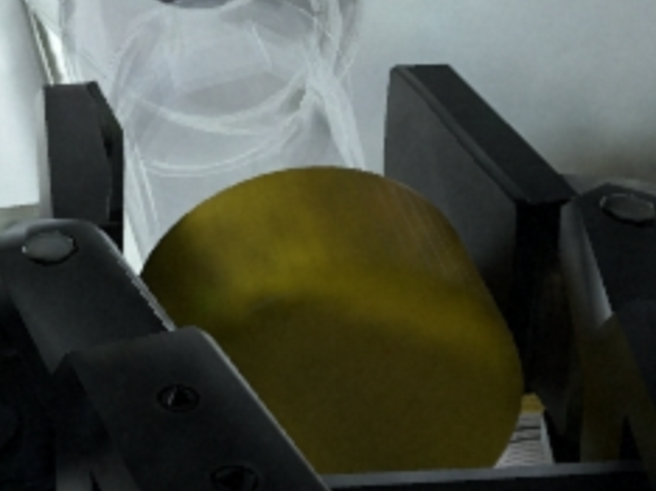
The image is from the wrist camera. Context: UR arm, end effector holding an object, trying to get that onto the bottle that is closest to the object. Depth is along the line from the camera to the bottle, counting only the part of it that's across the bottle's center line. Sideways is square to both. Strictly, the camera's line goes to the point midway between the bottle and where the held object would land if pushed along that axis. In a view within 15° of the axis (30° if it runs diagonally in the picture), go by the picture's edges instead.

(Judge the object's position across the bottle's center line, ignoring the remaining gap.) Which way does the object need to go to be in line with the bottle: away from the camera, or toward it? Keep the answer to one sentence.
It needs to go toward the camera.
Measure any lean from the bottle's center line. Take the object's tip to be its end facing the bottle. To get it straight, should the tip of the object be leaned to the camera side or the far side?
Lean it 7° to the far side.
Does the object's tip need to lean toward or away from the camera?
It needs to lean away from the camera.
